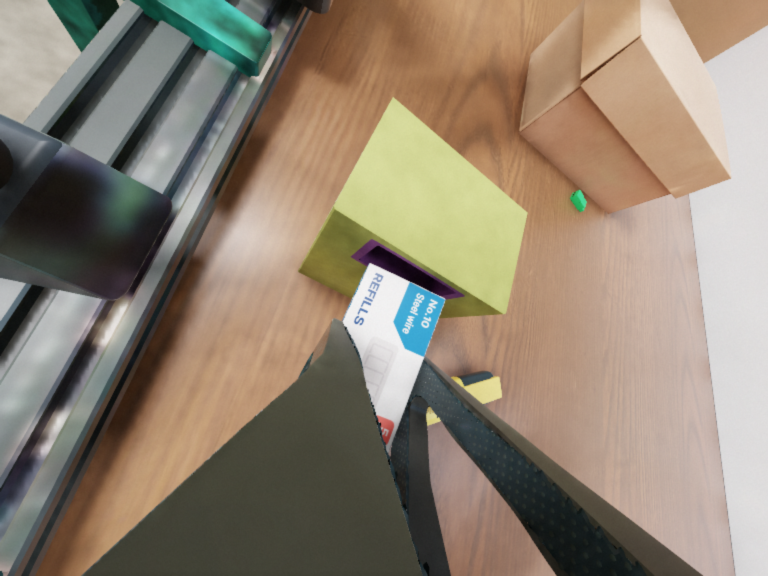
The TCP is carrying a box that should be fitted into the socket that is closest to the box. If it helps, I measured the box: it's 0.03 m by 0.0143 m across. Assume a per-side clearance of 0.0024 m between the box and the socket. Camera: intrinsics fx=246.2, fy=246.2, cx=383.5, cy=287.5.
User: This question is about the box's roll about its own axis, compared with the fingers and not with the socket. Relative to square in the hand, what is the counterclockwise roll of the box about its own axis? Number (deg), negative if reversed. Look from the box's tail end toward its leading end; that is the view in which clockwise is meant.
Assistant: 12
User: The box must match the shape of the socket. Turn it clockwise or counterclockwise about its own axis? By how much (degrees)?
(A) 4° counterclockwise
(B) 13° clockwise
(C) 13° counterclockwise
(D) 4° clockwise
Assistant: B
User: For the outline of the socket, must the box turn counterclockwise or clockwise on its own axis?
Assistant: Clockwise
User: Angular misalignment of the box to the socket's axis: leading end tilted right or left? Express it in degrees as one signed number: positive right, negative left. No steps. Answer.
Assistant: 2
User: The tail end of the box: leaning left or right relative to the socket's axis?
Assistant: Left
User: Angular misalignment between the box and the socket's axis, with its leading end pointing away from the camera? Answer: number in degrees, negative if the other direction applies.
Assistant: -6
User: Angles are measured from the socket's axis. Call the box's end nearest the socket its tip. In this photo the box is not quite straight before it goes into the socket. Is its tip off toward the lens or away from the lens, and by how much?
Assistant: Toward the lens, 6°
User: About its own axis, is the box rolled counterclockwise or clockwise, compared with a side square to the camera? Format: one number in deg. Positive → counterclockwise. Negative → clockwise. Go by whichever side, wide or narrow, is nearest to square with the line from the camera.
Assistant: -11
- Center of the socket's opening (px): [406, 275]
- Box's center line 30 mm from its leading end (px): [371, 361]
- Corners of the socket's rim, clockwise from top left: [358, 259], [378, 244], [457, 292], [427, 298]
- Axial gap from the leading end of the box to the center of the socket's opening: 3.7 mm
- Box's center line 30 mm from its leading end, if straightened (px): [374, 362]
